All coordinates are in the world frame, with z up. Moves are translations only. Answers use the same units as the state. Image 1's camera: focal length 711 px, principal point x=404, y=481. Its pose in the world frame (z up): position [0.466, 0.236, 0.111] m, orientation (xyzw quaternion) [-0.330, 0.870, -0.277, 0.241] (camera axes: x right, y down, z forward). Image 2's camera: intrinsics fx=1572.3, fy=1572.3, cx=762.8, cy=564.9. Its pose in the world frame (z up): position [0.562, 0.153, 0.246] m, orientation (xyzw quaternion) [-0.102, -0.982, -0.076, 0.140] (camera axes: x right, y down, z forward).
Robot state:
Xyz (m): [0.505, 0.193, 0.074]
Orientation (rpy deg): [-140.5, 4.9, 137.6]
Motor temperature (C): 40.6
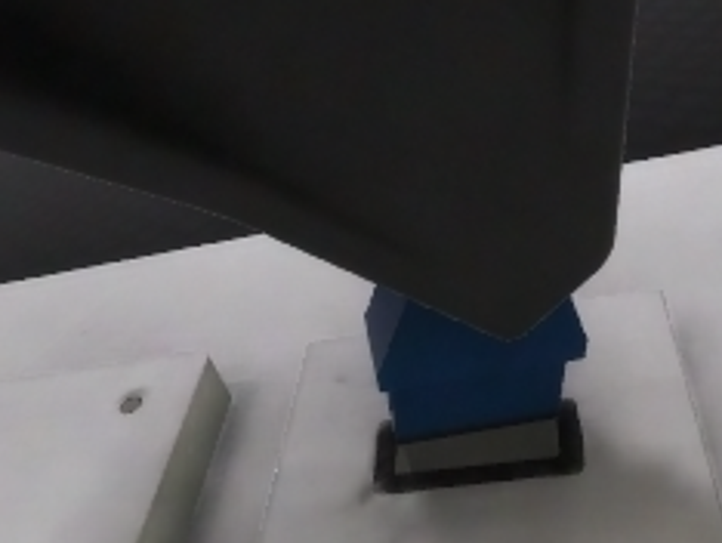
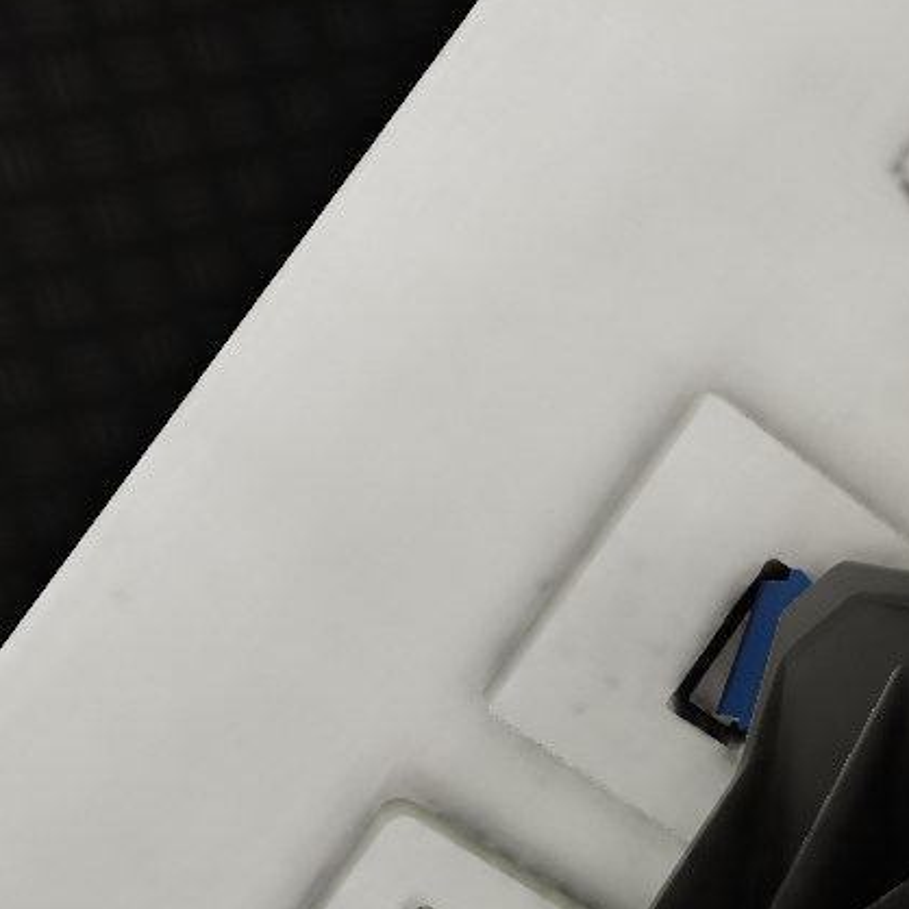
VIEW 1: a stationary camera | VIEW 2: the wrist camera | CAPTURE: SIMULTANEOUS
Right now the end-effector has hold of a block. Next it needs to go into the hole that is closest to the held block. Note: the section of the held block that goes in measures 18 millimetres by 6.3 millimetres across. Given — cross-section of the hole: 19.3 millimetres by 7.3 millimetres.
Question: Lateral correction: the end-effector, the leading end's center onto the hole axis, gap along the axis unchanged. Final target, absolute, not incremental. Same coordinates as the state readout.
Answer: [0.505, 0.194, 0.074]

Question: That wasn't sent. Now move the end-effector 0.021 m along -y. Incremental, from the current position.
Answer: [0.000, -0.021, 0.000]
